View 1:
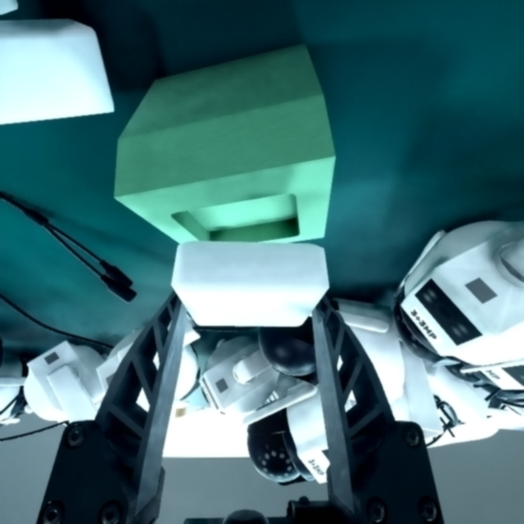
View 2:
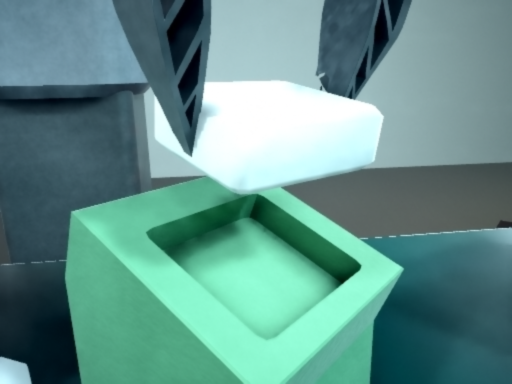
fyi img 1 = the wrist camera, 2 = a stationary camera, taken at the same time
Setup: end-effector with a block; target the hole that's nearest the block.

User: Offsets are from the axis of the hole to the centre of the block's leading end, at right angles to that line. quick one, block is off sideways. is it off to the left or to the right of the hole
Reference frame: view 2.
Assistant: to the left
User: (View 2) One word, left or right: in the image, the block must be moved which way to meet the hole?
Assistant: right
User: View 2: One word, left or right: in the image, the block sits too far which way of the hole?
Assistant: left
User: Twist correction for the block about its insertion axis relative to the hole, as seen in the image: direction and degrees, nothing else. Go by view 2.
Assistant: counterclockwise 14°
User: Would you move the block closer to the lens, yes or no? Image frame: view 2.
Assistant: Yes
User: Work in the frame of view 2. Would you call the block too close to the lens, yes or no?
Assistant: No
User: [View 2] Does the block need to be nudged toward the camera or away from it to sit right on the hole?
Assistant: Toward it
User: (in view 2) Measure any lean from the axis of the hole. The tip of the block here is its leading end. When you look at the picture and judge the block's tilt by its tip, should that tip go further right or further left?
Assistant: The tip should go further left.
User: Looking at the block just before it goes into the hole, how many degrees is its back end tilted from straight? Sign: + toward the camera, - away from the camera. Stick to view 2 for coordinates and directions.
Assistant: -4°
